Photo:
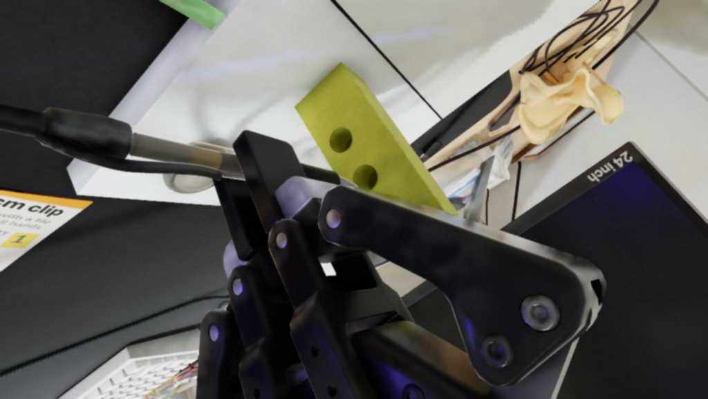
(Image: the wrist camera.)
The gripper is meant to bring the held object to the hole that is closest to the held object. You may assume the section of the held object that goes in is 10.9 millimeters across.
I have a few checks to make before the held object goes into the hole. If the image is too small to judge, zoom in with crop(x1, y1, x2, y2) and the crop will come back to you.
crop(310, 170, 410, 270)
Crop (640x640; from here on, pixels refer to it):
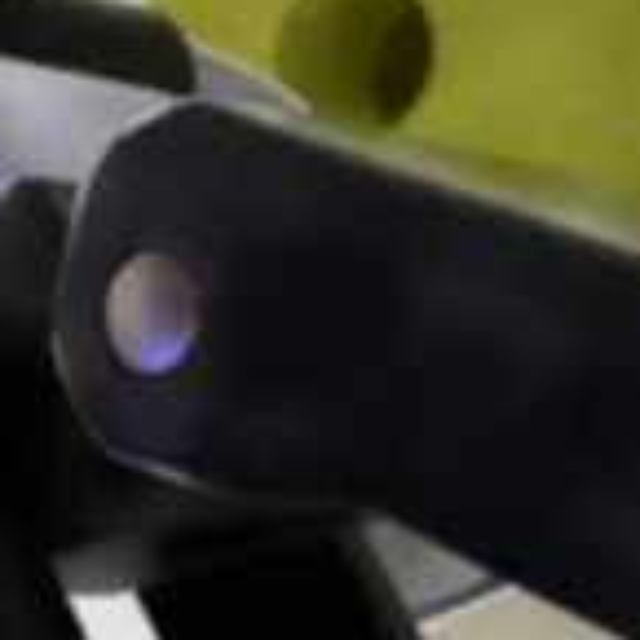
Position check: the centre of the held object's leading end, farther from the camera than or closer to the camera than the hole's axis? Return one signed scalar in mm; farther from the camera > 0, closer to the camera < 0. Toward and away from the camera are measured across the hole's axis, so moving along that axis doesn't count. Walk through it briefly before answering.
Leading end at [294, 125], hole at [352, 52]
Gap along the axis ≈ 2.0 mm
Pushed straight in, it lands at [306, 127]
Its miss has a component of 27.7 px farther from the camera
Scale that way ≈ 12.13 px/mm
Offset = 27.7 / 12.13 = 2.3 mm
So: 2.3
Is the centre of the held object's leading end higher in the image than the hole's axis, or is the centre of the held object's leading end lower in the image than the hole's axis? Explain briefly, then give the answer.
Leading end at [294, 125], hole at [352, 52]
Gap along the axis ≈ 2.0 mm
Pushed straight in, it lands at [306, 127]
Its miss has a component of 83.4 px down in the image
Scale that way ≈ 13.55 px/mm
Offset = 83.4 / 13.55 = 6.2 mm
So: lower
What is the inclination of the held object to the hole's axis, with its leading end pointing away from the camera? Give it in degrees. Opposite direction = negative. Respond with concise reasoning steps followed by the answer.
Leading end at [294, 125]
10 mm back along its center line: [206, 106]
If it were straight, that would be at [230, 112]
The difference has a component of 26.7 px farther from the camera
At about 12.53 px/mm, that's 26.7 / 12.53 = 2.1 mm
Its tail end leans asin(2.1 / 10) = 12° that way, so its leading end points closer to the camera
So: -12
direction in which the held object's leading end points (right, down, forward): [0.62, 0.11, 0.77]
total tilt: 12 deg
